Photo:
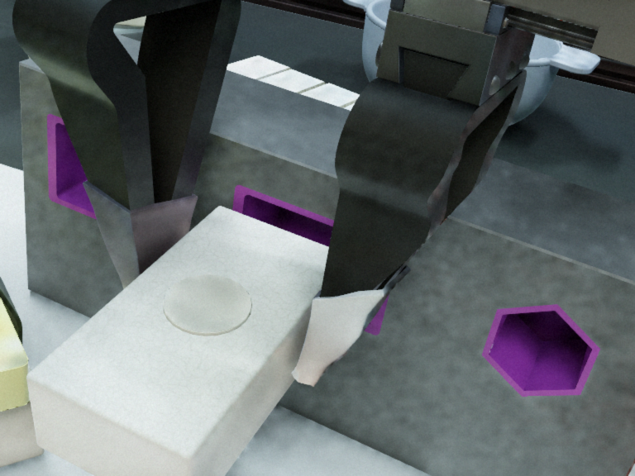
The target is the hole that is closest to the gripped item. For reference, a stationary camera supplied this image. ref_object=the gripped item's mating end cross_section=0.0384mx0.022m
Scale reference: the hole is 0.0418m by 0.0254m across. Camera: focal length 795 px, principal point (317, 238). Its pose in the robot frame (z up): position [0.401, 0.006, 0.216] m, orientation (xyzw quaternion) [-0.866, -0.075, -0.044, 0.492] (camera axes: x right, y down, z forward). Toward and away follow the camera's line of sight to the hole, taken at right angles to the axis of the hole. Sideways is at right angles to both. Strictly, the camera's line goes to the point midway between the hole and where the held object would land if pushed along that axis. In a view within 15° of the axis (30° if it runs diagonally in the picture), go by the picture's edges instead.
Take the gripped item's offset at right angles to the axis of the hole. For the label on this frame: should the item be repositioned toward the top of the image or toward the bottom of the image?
Bottom
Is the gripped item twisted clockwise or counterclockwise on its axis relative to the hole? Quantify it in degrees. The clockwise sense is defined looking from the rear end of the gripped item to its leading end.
0°
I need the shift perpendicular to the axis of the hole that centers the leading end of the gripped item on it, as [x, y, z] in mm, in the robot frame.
[5.0, -1.8, -0.5]
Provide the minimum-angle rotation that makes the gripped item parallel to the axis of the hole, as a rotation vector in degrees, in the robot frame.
[-6, 2, 0]
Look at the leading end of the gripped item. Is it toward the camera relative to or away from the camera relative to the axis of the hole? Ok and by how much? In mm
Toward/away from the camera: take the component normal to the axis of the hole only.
2 mm away
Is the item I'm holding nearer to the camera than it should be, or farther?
It's farther than it should be.
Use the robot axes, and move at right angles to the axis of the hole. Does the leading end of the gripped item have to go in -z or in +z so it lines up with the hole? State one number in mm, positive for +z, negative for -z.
-1
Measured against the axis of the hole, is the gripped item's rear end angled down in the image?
yes
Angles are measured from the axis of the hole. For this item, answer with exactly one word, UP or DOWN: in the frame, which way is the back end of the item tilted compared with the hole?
DOWN
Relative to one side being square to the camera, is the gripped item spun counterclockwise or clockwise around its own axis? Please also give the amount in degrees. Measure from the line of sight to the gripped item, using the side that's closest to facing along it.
28° counterclockwise
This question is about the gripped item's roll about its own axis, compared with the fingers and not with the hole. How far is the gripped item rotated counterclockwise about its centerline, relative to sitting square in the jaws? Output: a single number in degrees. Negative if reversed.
0
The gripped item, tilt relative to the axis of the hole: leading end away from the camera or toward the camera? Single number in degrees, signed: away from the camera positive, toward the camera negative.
-5
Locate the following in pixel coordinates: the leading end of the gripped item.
(280, 261)
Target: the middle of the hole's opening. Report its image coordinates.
(307, 260)
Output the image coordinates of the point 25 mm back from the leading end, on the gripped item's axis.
(230, 315)
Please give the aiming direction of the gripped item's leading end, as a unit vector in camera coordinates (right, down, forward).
[0.44, -0.50, 0.75]
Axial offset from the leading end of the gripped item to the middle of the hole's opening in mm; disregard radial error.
6 mm
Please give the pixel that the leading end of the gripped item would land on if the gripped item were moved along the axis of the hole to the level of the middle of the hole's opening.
(290, 251)
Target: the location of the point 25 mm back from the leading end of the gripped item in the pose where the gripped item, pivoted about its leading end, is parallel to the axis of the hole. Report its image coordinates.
(231, 307)
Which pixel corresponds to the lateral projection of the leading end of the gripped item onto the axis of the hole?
(297, 269)
